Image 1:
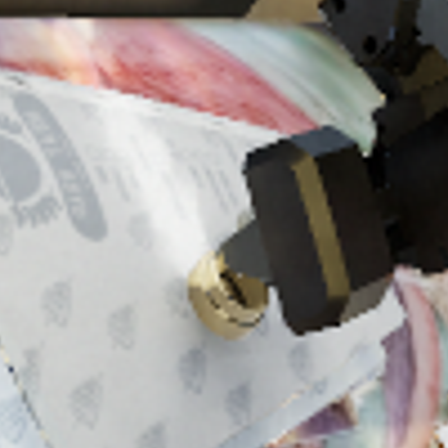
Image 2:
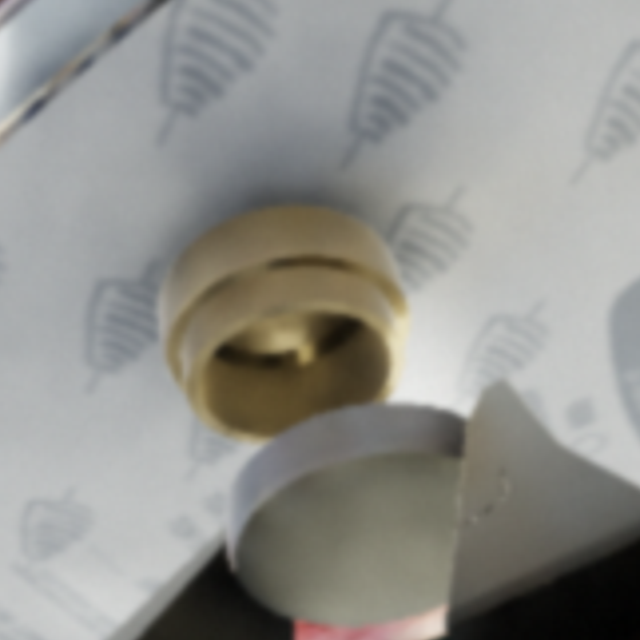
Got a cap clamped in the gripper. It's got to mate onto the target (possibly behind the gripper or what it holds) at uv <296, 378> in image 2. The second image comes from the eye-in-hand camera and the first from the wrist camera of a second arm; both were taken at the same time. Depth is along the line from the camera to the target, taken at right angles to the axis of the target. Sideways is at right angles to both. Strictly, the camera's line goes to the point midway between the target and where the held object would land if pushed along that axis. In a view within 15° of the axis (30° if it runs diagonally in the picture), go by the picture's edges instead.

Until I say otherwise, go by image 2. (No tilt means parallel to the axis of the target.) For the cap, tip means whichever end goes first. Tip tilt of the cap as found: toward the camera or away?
As found, the tip is tilted 6° away from the camera.
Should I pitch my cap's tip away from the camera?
No.
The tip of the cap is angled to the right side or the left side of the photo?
It is angled to the right side.
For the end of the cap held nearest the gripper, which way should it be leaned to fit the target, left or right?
right
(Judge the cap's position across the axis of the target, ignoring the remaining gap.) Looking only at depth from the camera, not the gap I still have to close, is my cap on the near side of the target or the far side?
It's on the near side.
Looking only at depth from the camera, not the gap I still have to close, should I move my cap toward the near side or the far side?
Toward the far side.
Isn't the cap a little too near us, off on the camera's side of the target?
Yes
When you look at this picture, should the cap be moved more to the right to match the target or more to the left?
left
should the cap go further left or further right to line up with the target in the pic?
further left
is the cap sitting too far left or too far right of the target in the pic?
too far right
